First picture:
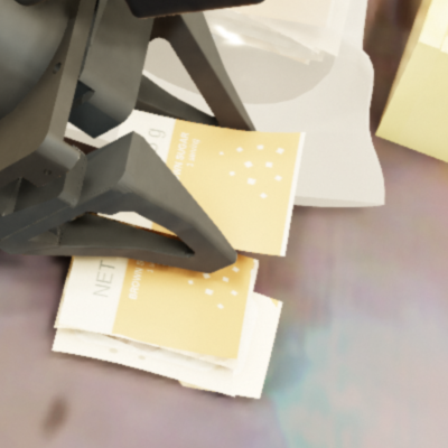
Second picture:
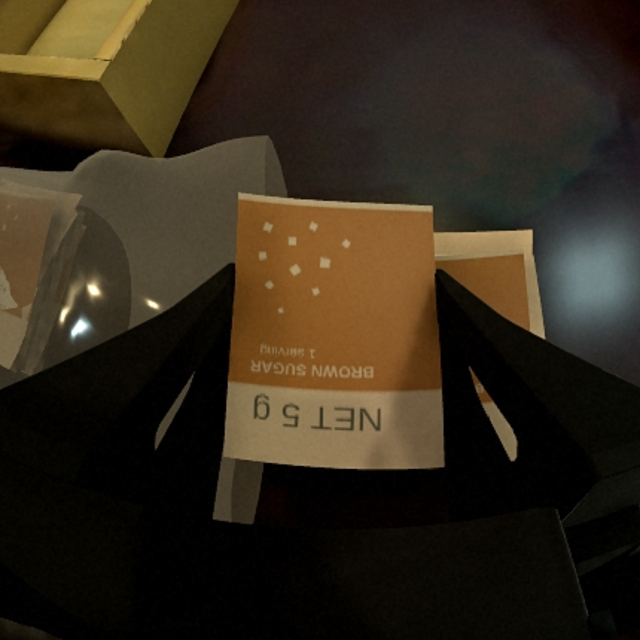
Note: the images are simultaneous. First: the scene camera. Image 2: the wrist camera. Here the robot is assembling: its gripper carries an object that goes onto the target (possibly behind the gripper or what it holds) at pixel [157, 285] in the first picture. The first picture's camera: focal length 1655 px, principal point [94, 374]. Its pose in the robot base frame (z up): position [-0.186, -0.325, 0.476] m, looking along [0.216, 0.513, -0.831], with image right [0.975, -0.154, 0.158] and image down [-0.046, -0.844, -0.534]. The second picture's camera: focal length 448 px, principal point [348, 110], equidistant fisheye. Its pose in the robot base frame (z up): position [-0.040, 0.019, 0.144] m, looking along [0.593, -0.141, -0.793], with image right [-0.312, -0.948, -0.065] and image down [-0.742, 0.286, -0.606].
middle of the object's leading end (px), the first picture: [200, 190]
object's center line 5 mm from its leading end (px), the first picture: [202, 182]
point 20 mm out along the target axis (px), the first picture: [168, 251]
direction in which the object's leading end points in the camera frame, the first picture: [-0.08, 0.48, 0.87]
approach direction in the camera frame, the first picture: [-0.16, 0.53, 0.83]
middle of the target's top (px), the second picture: [453, 364]
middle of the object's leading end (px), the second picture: [348, 333]
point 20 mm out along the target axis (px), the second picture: [466, 357]
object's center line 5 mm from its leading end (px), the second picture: [348, 331]
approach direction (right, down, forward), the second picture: [0.07, 0.61, 0.79]
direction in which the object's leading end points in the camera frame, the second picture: [-0.02, 0.56, 0.83]
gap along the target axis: 21.9 mm
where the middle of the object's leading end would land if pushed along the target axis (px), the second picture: [353, 345]
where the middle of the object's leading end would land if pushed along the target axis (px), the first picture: [187, 228]
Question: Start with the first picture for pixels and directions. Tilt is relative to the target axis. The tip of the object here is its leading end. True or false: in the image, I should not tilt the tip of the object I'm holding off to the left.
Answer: False
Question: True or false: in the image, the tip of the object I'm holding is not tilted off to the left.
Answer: True
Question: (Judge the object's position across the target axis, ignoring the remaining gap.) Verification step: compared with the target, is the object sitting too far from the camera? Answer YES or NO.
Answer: YES
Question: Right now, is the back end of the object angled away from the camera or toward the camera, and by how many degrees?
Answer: Toward the camera, 5 degrees
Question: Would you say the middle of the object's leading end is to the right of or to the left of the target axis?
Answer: right
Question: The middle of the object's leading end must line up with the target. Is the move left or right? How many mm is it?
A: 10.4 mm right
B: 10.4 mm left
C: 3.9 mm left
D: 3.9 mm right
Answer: C
